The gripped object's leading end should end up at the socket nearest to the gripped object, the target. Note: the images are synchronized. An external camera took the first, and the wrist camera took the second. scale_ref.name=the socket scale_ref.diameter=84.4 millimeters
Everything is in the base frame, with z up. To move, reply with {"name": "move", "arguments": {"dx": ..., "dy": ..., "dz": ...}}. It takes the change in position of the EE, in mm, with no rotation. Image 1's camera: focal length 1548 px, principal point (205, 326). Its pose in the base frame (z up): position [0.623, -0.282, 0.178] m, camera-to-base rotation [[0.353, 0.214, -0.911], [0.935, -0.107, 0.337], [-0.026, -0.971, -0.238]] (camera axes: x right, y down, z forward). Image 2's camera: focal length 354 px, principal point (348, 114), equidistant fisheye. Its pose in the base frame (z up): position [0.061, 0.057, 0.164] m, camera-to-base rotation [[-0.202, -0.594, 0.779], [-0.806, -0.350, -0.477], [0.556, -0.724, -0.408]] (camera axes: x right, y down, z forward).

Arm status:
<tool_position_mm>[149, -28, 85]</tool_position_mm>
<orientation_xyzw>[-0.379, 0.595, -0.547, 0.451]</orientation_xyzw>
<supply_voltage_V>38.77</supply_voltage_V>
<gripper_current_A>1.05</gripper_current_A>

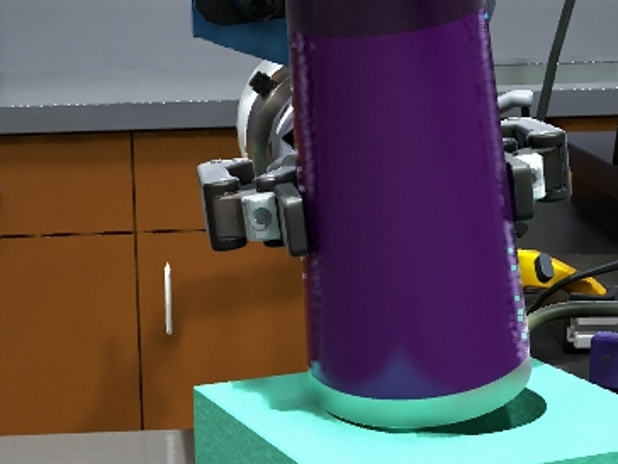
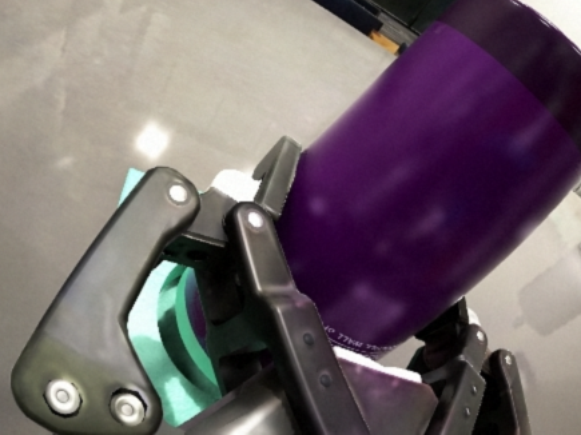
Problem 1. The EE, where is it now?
[149, -28, 85]
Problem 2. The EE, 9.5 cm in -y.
{"name": "move", "arguments": {"dx": 0, "dy": -95, "dz": 0}}
